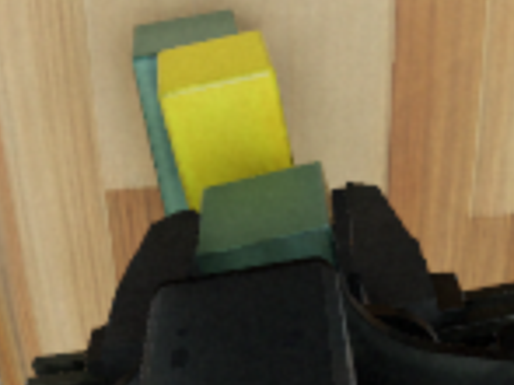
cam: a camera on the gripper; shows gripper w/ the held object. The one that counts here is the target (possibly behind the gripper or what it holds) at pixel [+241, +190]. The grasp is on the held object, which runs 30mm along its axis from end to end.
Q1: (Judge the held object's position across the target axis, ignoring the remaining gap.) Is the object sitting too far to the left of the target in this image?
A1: No
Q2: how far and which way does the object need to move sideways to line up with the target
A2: 6.3 mm left
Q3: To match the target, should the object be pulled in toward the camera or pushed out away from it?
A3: Pulled in
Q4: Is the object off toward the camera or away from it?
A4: away
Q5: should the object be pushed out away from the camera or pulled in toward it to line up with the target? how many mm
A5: pulled in toward the camera, 6.7 mm
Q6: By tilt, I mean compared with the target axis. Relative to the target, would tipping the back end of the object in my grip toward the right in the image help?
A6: Yes
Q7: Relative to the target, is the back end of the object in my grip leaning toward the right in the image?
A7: No
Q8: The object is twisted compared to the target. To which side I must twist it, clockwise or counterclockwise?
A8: Clockwise
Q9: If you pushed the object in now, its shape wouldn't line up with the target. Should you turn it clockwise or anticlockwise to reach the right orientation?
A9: Turn it clockwise.
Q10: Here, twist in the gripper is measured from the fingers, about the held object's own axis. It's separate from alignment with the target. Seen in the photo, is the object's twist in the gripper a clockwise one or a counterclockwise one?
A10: It's a counterclockwise twist.
